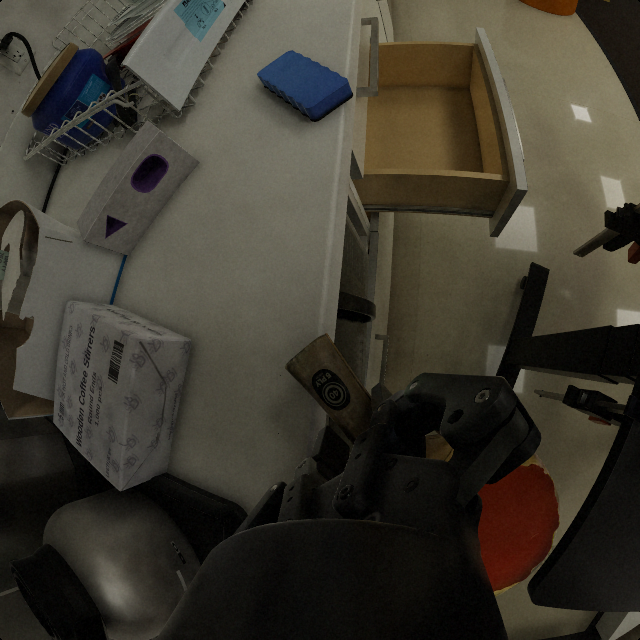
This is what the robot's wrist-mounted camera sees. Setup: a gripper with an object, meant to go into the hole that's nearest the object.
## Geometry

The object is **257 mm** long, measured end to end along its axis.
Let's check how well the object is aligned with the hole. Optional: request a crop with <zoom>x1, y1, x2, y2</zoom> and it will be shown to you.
<zoom>110, 90, 460, 440</zoom>
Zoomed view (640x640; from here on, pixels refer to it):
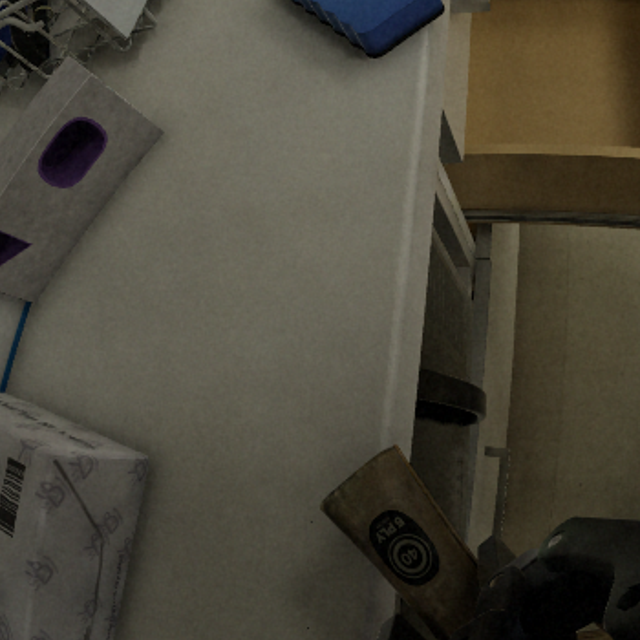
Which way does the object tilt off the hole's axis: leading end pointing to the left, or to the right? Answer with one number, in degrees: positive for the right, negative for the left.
6
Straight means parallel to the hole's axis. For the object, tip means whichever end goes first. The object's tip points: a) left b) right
b
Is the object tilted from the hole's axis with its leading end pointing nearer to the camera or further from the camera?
Nearer
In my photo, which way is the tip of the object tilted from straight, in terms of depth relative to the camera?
Toward the camera
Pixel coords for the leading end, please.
[356, 474]
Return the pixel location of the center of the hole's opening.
[72, 153]
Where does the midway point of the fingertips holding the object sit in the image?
[458, 601]
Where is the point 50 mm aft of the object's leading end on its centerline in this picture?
[447, 593]
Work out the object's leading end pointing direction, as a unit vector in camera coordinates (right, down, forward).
[-0.60, -0.78, 0.16]
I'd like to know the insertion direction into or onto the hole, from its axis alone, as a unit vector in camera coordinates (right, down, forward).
[-0.67, -0.68, 0.28]
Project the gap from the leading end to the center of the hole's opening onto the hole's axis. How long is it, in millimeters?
242.7 mm
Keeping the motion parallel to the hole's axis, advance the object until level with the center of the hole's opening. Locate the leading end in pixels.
[72, 153]
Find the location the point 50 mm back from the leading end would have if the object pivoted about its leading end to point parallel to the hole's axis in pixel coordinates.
[460, 583]
